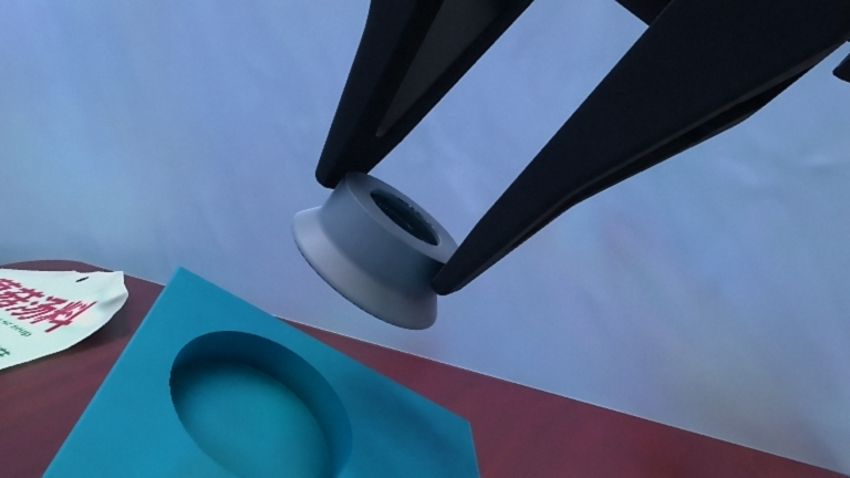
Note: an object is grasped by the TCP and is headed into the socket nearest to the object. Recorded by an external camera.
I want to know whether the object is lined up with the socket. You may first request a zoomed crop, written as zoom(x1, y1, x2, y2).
zoom(120, 58, 540, 478)
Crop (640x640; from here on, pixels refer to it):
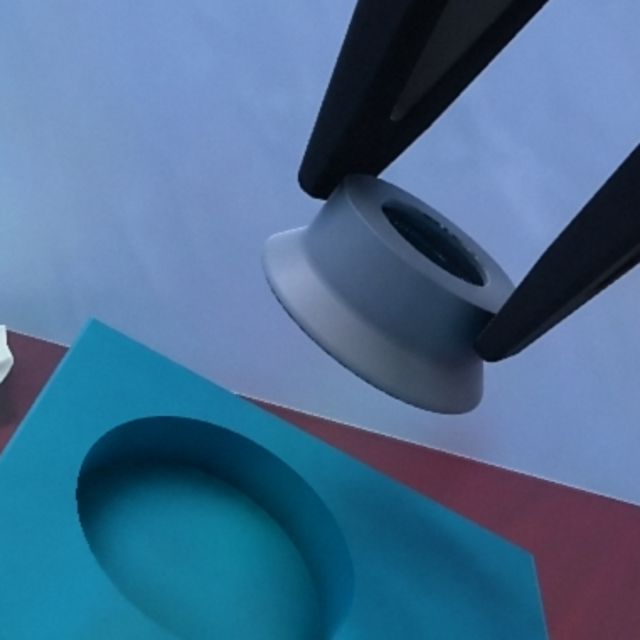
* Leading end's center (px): (374, 321)
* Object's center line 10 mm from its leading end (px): (415, 269)
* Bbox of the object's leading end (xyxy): [259, 237, 479, 416]
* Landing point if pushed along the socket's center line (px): (272, 455)
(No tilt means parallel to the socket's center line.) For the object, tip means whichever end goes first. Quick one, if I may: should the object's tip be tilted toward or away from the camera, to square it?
Away
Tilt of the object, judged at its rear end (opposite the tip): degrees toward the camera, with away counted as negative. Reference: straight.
-2°
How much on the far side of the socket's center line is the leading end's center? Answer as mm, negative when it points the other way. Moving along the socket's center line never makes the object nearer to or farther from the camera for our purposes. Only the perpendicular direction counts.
20
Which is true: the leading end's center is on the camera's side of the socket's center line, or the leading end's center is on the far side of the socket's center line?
Far side
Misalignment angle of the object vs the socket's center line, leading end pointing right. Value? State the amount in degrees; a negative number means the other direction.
0
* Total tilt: 2°
